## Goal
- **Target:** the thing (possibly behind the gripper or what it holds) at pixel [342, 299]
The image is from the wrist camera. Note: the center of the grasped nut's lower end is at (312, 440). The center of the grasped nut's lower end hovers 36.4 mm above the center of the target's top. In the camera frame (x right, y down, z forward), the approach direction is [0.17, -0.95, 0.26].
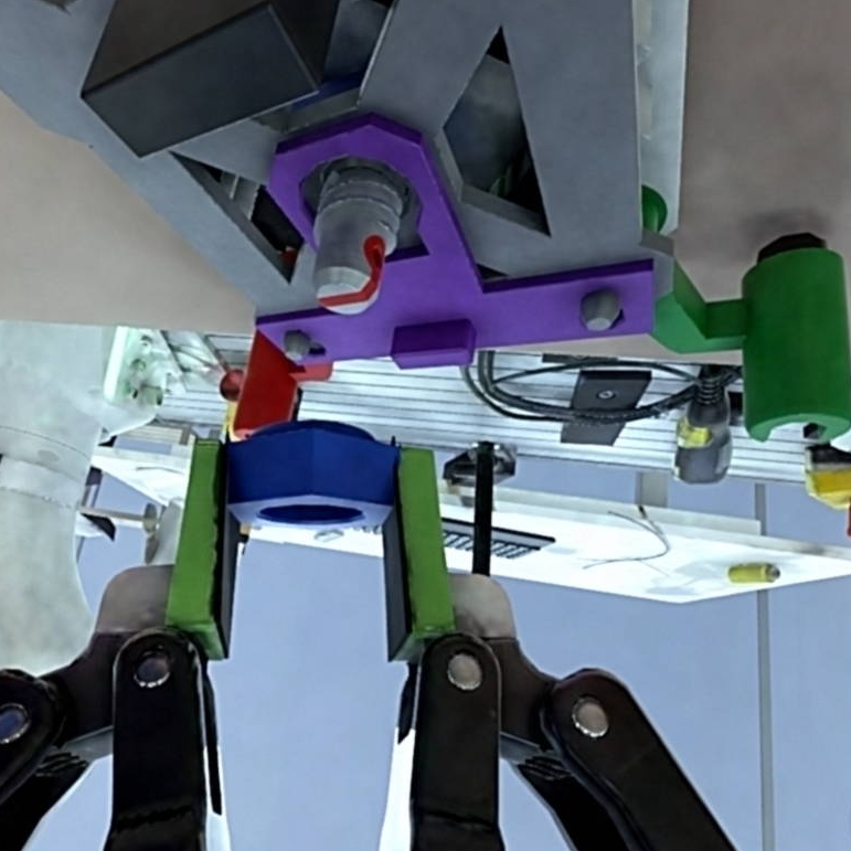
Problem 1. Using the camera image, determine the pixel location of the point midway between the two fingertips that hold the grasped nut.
(311, 468)

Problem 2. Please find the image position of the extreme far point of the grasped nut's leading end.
(308, 459)

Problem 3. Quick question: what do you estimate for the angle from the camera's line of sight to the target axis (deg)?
58 deg

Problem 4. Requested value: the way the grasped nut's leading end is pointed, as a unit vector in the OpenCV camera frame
[0.00, -0.97, 0.25]

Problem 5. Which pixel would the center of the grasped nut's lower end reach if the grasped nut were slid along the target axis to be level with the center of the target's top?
(342, 291)

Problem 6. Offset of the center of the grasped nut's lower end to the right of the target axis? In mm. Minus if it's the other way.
-0.4

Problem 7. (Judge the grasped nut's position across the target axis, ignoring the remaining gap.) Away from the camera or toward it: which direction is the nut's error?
Toward the camera.

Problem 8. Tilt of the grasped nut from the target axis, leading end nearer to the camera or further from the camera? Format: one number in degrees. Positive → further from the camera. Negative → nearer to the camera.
0

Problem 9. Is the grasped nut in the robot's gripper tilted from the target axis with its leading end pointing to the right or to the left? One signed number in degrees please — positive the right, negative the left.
-10
